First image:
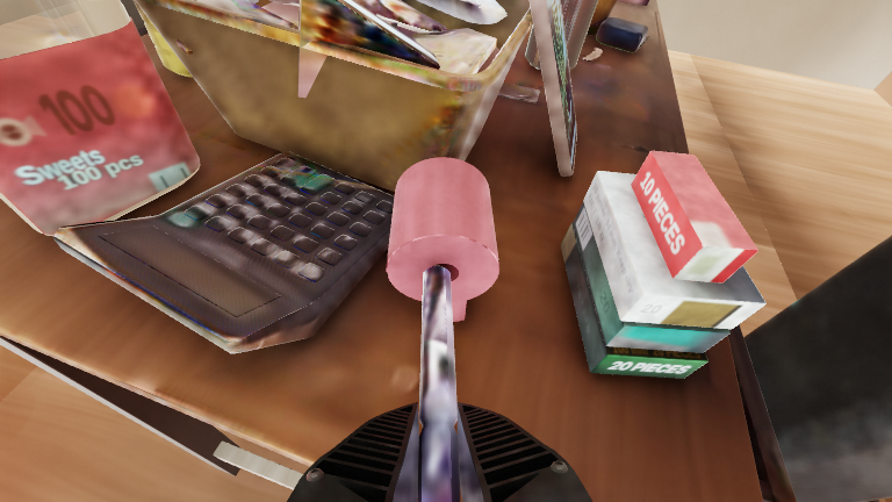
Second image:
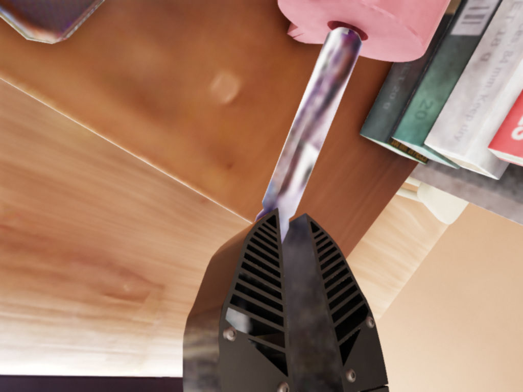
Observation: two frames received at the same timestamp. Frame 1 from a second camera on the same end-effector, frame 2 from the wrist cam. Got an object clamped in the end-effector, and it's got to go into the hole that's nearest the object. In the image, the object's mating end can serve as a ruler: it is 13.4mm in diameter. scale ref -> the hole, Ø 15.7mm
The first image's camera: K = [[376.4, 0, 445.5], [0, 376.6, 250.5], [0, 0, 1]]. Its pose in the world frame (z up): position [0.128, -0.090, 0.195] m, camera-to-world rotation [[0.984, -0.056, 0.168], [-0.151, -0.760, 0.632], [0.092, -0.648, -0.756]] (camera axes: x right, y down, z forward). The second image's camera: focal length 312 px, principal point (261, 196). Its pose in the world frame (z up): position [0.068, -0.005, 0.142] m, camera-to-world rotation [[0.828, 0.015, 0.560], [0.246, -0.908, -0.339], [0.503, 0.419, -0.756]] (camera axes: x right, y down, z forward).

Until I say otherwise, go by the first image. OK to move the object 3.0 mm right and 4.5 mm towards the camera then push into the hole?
No. That move goes the wrong way. Move the object 3.0 mm right and 4.5 mm away from the camera. Then push it straight in.
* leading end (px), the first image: (436, 270)
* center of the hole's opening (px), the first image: (443, 273)
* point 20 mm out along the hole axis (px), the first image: (443, 308)
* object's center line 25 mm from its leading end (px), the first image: (437, 315)
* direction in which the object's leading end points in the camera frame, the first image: [-0.02, -0.75, 0.66]
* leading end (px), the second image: (347, 32)
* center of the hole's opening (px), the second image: (347, 31)
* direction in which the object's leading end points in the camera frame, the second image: [0.34, -0.91, -0.25]
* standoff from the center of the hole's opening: 1.8 mm
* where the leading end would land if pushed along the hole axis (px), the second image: (350, 26)
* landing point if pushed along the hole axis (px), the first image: (436, 268)
